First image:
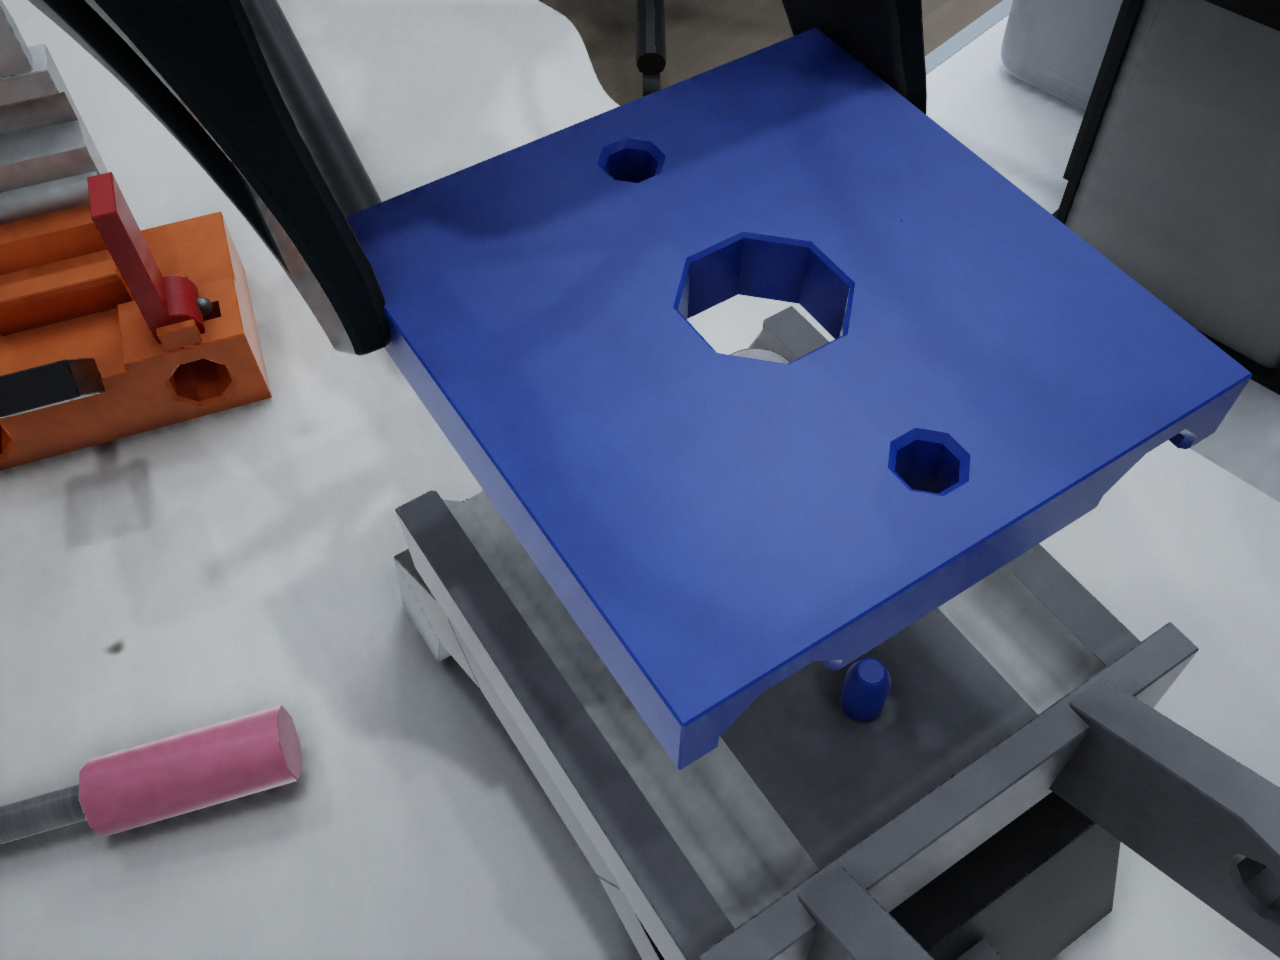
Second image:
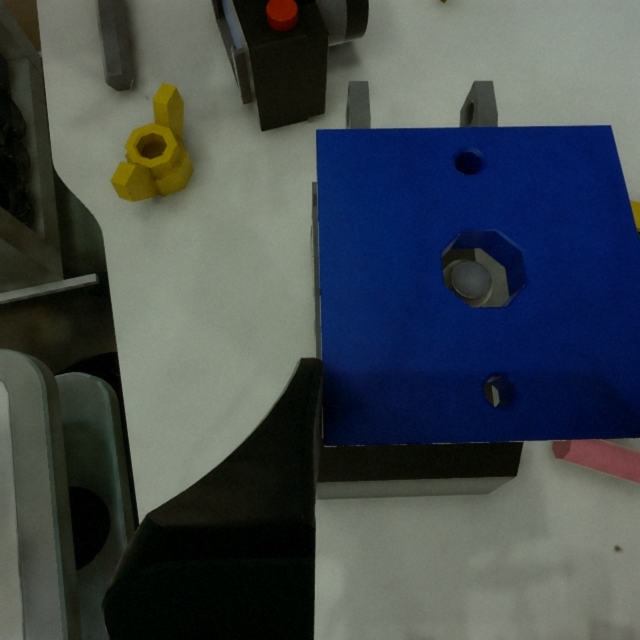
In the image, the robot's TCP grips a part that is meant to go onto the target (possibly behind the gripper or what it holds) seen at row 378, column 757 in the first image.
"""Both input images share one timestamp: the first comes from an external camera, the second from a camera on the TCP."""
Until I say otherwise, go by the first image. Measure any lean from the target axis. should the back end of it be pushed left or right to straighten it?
left
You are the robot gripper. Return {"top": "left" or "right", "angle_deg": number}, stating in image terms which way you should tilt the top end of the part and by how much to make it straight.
{"top": "left", "angle_deg": 1.6}
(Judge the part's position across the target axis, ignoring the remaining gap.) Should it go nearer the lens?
Yes
